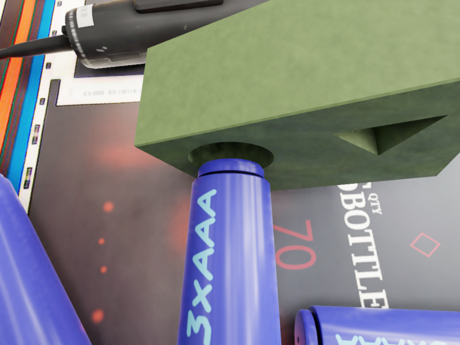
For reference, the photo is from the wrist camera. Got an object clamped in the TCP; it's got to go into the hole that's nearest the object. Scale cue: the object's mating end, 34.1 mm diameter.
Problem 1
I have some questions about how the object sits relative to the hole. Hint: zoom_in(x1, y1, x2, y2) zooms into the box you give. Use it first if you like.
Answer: zoom_in(50, 85, 310, 345)
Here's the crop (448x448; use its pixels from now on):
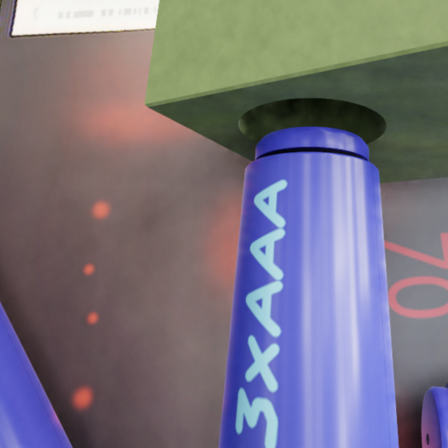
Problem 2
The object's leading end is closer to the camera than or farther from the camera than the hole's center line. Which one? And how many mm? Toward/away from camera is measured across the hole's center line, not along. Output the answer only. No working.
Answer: Farther, 2.0 mm
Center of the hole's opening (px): (312, 129)
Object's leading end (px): (312, 141)
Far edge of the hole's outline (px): (312, 152)
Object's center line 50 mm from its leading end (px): (309, 362)
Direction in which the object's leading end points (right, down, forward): [0.01, -0.95, 0.31]
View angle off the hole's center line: 69°
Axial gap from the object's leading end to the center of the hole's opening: 2.5 mm
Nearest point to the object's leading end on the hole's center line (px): (312, 138)
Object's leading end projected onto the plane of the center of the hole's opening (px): (312, 132)
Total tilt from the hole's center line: 0°
